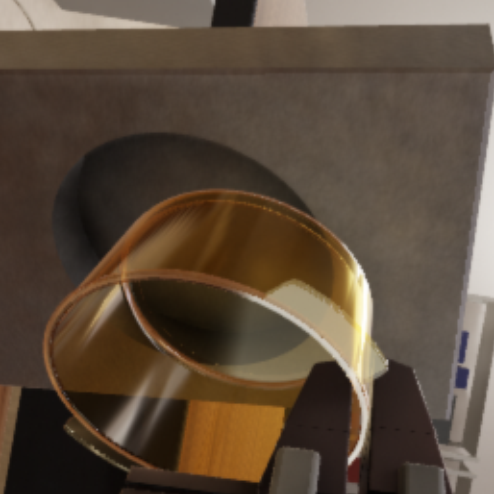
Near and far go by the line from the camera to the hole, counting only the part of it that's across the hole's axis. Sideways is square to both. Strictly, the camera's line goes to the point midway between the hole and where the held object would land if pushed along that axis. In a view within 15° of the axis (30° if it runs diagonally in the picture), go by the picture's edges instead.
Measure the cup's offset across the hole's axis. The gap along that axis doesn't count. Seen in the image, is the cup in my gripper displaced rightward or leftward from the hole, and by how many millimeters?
Rightward, 18 mm
